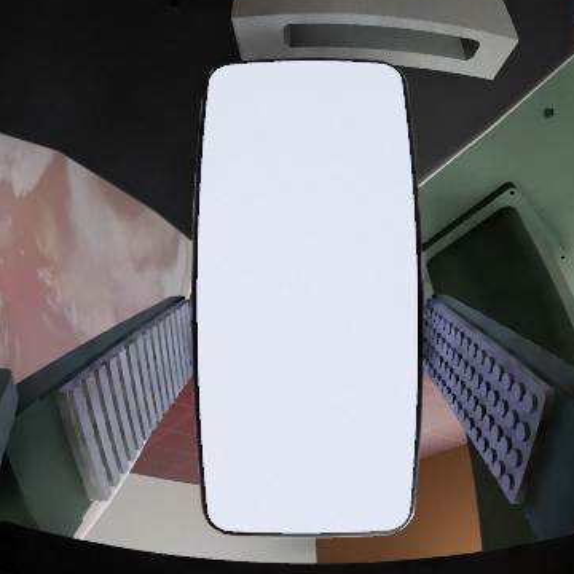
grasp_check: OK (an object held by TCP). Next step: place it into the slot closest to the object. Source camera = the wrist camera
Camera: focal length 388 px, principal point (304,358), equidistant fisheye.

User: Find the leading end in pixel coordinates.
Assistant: (305,62)

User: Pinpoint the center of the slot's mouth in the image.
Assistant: (383,38)

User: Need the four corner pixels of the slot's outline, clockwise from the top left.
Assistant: (282,24), (482,41), (470,61), (284,47)

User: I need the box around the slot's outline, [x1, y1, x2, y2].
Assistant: [282, 24, 482, 61]

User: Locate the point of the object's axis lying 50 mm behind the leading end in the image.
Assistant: (306,184)

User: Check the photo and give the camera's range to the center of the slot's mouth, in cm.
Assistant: 16.3 cm

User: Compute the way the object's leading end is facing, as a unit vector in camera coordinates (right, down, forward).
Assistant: [-0.01, -1.00, -0.07]

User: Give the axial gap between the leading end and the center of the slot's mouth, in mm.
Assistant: 14.8 mm

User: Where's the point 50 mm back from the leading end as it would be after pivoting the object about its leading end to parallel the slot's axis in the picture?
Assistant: (306,181)

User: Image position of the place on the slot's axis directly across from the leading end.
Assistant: (388,65)

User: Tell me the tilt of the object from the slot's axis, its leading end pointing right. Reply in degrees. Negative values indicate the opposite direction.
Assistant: 0

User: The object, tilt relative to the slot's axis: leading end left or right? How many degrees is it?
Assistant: 0°

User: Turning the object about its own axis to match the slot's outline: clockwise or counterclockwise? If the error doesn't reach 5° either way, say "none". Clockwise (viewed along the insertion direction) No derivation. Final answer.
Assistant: none

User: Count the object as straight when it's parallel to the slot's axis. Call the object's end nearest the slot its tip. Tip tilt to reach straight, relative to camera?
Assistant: 2° away from the camera.
